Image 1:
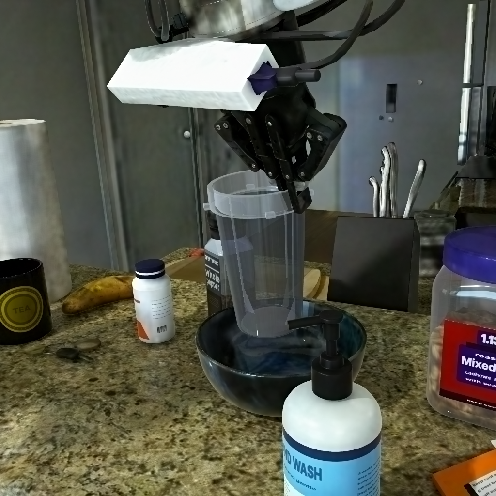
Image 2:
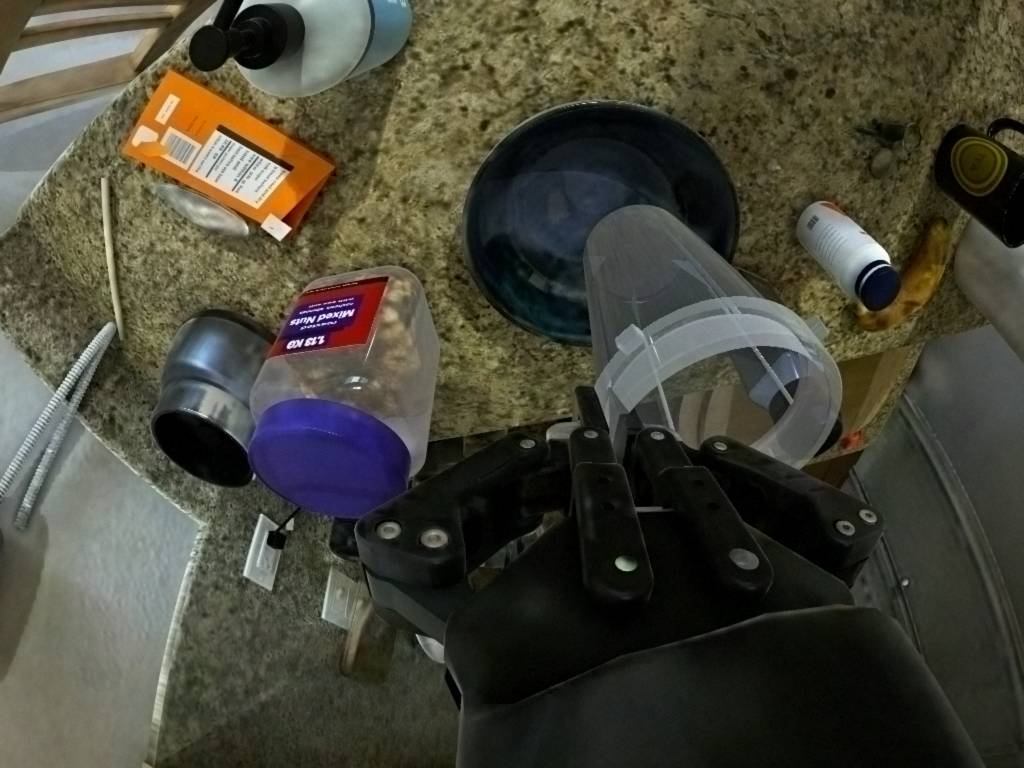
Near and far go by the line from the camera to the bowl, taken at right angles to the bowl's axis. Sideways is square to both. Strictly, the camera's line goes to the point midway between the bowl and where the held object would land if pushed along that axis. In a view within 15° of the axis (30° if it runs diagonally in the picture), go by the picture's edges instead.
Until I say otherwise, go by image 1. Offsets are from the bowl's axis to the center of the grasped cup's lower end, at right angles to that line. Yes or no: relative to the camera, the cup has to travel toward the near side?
Yes

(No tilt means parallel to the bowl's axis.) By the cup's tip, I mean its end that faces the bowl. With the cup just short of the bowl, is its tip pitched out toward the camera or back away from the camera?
Back away from the camera

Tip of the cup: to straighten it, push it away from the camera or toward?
Toward

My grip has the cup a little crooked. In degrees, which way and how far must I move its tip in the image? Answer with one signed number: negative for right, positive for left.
2°

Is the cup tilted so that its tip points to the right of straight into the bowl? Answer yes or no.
yes

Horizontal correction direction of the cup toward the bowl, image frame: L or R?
R
